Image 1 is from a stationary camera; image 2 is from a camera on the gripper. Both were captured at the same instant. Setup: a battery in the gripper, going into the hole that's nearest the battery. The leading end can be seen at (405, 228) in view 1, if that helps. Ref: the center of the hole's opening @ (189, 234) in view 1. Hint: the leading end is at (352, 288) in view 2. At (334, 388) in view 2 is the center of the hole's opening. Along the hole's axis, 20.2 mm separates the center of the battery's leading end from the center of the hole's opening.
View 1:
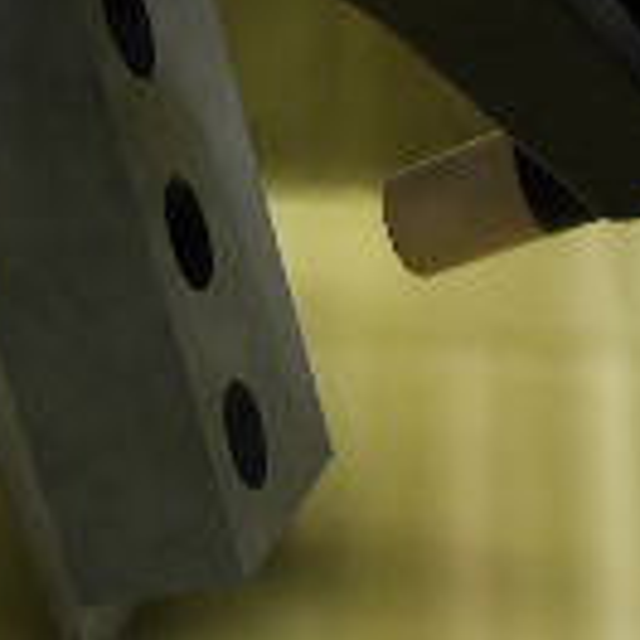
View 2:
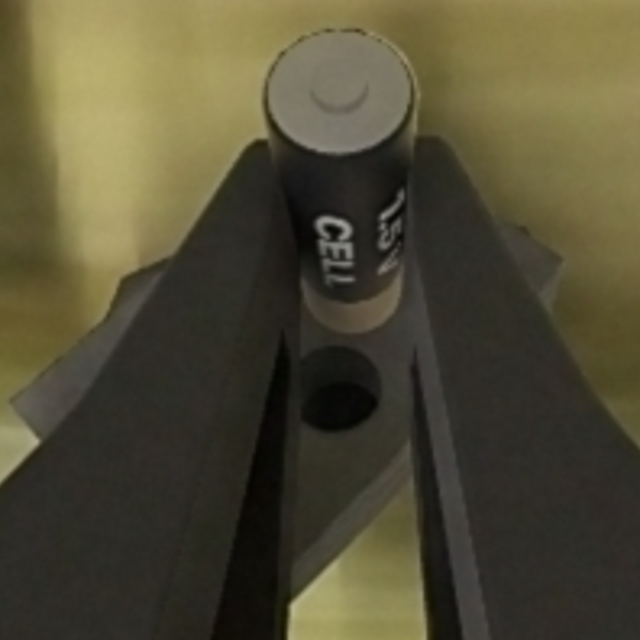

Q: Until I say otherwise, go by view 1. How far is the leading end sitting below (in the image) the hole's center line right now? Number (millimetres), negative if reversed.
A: 5.1
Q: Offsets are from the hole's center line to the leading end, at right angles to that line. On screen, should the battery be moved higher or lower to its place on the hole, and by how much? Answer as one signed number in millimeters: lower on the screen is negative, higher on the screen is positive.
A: +5.1 mm
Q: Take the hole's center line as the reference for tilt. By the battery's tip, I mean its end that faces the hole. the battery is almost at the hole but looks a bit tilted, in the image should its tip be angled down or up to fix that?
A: its tip should be angled up.
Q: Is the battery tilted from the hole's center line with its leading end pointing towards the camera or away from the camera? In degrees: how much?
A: 9.1° away
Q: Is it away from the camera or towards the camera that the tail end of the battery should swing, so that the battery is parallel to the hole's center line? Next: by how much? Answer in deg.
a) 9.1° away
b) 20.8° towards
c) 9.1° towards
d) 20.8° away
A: a
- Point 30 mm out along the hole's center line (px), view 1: (503, 142)
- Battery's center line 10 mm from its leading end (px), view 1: (512, 188)
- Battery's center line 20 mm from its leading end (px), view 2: (347, 221)
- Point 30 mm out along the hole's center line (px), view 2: (310, 277)
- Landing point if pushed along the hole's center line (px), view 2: (361, 361)
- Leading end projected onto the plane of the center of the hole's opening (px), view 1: (202, 282)
